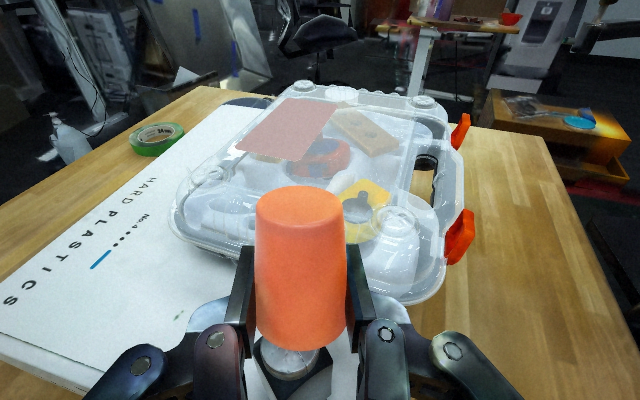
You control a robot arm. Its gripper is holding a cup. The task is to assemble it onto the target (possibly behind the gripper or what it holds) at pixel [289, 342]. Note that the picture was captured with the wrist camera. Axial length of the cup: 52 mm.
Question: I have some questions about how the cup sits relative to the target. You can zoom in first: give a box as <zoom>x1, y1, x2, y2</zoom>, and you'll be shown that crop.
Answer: <zoom>160, 110, 410, 360</zoom>
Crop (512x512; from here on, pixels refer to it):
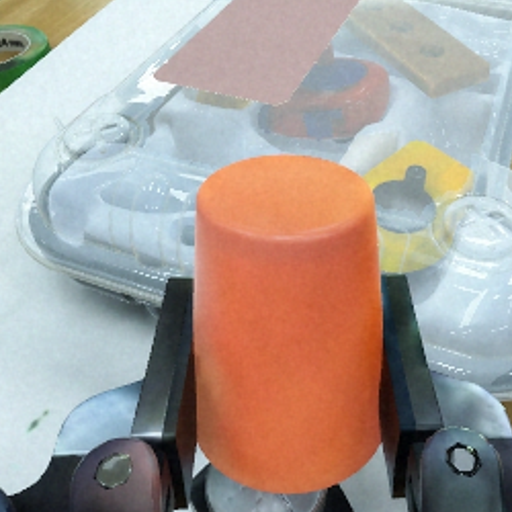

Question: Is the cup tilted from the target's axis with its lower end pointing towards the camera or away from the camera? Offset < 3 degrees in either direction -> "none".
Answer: Towards

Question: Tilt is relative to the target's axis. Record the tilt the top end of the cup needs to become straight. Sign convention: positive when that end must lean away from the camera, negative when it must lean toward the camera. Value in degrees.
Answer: -14°

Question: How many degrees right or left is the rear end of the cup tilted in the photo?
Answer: 3° right.

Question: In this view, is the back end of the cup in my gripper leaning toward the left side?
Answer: No

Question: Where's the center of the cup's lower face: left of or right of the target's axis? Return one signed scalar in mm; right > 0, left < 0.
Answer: 7.4

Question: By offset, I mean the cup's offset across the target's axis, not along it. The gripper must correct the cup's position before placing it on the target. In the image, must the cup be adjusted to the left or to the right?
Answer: To the left

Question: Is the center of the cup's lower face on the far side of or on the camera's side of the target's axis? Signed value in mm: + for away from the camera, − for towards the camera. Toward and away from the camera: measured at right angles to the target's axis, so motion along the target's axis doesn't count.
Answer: -2.5

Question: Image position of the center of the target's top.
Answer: (264, 475)

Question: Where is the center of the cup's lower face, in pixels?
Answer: (290, 407)

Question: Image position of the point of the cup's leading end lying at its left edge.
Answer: (190, 419)

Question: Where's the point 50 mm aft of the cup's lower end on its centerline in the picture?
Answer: (285, 199)

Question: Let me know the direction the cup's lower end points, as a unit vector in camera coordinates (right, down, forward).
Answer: [-0.01, 0.88, 0.47]

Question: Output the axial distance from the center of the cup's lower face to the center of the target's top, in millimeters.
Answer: 36.9 mm

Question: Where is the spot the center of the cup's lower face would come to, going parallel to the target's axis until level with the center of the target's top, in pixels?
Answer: (295, 480)

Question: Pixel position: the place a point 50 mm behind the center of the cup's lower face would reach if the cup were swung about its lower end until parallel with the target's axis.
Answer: (279, 246)

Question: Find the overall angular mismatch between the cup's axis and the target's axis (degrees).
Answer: 14 degrees
